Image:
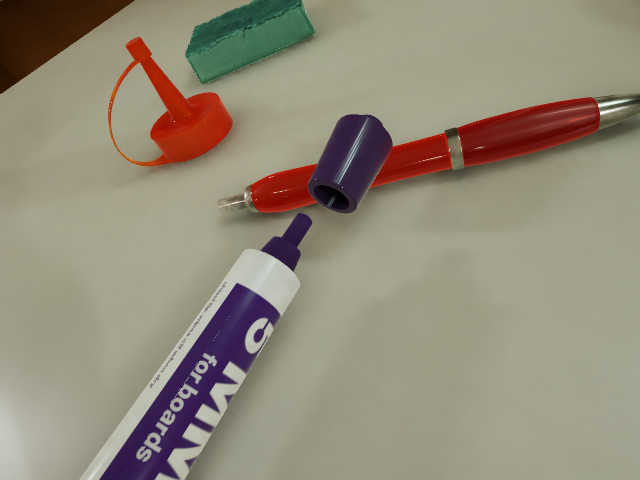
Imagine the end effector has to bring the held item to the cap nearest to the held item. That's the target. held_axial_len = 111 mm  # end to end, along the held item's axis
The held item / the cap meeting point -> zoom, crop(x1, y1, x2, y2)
crop(240, 170, 440, 370)
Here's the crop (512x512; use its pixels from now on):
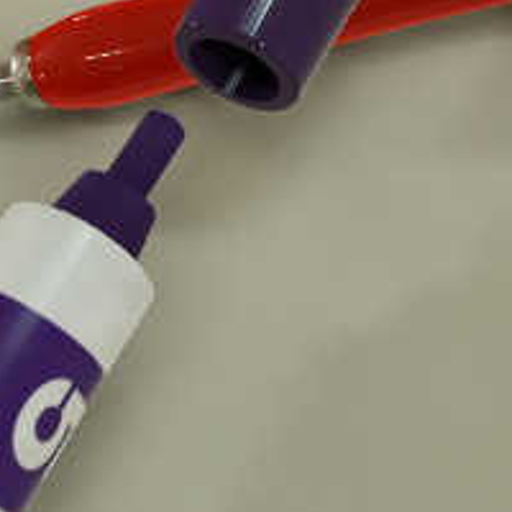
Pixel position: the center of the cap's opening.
(234, 71)
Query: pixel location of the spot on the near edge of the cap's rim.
(246, 50)
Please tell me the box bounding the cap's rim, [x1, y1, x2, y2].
[189, 38, 280, 101]
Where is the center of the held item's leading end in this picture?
(174, 112)
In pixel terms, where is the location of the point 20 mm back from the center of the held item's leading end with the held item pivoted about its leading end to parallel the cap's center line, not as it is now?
(86, 269)
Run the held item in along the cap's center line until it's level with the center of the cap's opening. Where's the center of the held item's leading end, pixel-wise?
(205, 56)
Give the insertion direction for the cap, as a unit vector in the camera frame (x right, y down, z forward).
[0.44, -0.82, 0.36]
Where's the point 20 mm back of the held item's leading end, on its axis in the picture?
(77, 259)
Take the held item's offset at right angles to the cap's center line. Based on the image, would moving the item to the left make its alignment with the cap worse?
Yes
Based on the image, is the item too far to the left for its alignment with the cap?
Yes
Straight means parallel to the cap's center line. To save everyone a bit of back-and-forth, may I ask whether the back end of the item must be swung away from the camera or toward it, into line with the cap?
Away
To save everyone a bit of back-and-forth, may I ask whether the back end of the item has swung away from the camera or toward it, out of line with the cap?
Toward
